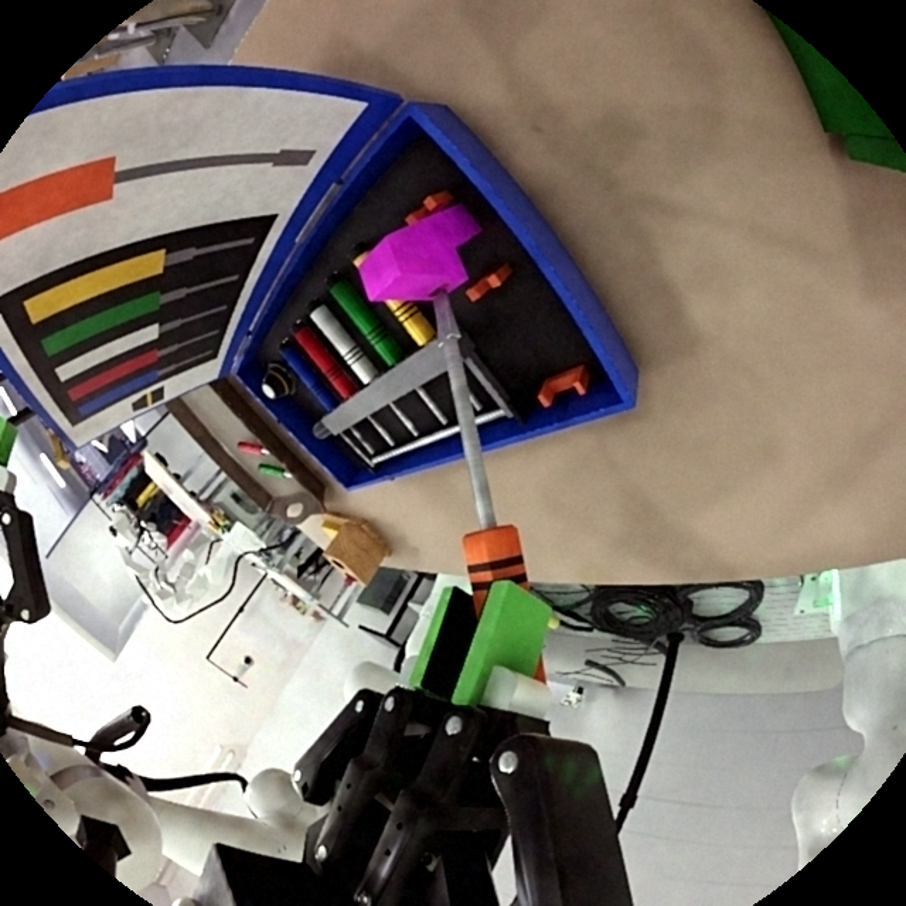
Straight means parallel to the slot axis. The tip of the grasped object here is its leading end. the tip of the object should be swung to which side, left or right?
left

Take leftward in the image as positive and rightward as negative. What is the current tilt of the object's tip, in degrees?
-7°

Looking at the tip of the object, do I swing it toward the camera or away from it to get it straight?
Toward

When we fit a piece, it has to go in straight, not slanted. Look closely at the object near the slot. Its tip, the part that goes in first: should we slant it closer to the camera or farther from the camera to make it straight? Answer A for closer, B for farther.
A
